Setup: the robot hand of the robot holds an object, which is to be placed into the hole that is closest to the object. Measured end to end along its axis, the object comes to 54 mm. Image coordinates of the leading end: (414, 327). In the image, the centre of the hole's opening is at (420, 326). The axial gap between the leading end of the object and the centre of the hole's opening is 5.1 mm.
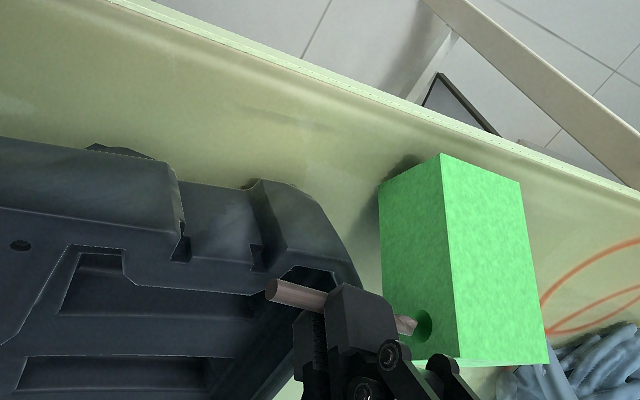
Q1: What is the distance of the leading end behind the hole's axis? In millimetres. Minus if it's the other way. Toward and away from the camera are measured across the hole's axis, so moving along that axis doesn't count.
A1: -2.8
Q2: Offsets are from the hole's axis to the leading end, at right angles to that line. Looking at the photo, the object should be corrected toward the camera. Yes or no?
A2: No
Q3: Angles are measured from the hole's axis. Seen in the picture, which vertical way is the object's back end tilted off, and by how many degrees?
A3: Up, 6°
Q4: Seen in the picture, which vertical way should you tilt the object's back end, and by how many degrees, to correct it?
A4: Down, 6°
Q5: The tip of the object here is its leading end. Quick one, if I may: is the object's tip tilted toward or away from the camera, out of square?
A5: Away
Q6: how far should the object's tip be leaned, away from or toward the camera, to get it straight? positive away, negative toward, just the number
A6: -4°
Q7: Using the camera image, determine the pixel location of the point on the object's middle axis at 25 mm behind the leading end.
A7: (355, 311)
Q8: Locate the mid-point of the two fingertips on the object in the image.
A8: (338, 287)
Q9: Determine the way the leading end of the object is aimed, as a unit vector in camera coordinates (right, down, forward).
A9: [0.77, 0.33, 0.55]
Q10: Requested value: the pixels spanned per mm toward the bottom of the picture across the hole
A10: 3.2
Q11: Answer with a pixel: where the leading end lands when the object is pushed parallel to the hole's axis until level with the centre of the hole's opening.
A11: (426, 328)
